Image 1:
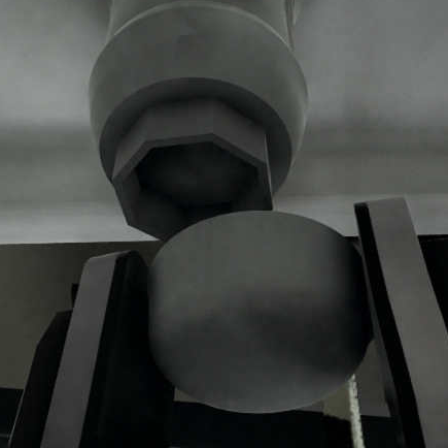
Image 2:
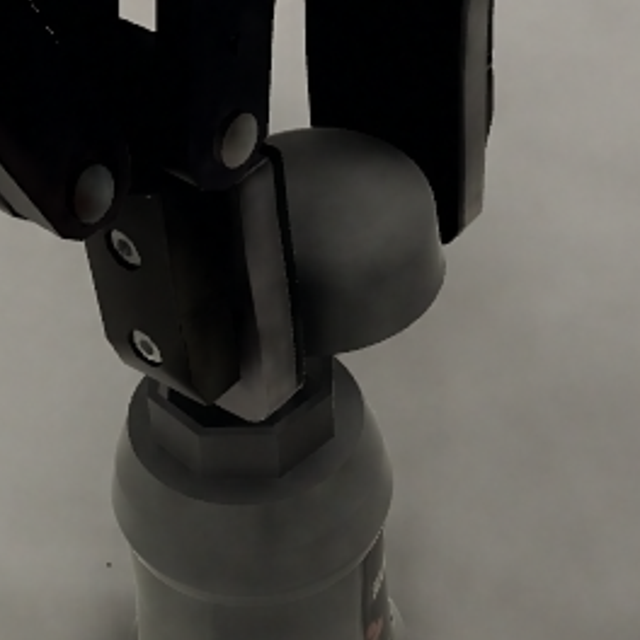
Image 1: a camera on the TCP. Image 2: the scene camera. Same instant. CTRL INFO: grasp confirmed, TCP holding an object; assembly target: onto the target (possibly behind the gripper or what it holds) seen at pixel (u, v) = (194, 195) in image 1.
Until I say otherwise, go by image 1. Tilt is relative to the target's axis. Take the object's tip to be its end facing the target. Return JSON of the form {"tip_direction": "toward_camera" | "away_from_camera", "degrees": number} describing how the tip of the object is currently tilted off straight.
{"tip_direction": "away_from_camera", "degrees": 2.3}
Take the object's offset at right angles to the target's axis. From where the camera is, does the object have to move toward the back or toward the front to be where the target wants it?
front
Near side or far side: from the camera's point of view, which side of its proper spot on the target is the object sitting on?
Far side
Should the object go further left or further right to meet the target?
left
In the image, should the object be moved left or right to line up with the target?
Left
